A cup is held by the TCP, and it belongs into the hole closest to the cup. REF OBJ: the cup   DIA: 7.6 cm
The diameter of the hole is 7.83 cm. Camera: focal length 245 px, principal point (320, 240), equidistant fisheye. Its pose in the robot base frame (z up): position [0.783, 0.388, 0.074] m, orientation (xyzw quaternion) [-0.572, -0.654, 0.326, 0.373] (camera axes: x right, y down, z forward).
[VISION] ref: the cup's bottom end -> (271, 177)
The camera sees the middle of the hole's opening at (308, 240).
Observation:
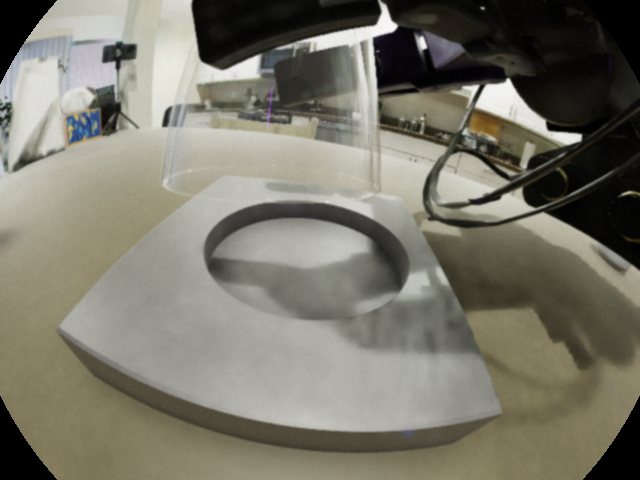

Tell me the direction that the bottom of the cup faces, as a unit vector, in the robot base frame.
[0.15, 0.03, -0.99]

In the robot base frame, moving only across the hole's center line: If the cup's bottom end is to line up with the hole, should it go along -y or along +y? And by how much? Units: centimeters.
+y, 1.58 cm

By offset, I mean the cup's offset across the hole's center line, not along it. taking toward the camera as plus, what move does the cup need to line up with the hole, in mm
+4.1 mm

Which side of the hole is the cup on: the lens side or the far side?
the far side

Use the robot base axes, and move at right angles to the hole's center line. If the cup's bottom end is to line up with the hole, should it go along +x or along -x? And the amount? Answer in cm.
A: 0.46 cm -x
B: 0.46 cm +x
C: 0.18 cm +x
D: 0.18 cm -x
C

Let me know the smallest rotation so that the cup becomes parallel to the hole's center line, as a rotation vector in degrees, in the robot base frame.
[-1, 8, 0]

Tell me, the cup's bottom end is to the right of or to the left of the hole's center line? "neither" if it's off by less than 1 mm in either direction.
left

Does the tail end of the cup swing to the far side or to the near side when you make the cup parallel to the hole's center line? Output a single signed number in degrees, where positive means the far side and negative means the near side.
-9

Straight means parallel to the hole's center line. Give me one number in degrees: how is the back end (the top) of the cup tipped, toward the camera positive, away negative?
-9°

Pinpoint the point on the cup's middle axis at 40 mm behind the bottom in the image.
(280, 66)

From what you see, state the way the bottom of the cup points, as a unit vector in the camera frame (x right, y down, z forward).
[-0.10, 0.92, 0.38]

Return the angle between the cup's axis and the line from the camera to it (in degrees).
82 degrees

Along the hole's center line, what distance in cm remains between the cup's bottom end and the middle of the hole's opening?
2.25 cm

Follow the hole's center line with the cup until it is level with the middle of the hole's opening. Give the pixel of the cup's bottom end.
(269, 232)

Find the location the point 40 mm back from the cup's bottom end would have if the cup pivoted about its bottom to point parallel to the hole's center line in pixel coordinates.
(280, 62)

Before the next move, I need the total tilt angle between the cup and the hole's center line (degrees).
9 degrees
